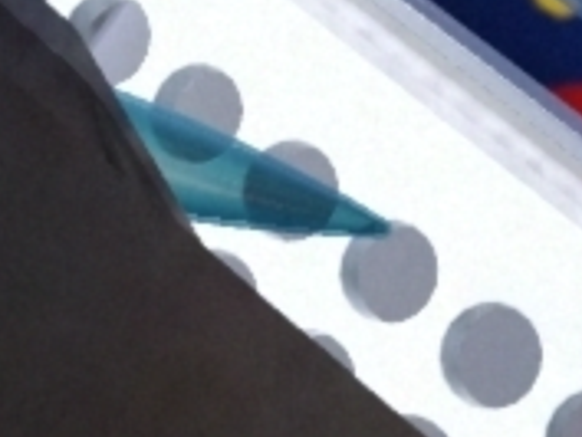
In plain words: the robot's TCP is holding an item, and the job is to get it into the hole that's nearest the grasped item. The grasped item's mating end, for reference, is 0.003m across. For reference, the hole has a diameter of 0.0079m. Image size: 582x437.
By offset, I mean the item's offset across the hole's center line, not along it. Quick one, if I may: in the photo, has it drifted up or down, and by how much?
Up, 3.1 mm
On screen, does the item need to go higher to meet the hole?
No
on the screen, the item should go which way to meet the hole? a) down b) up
a
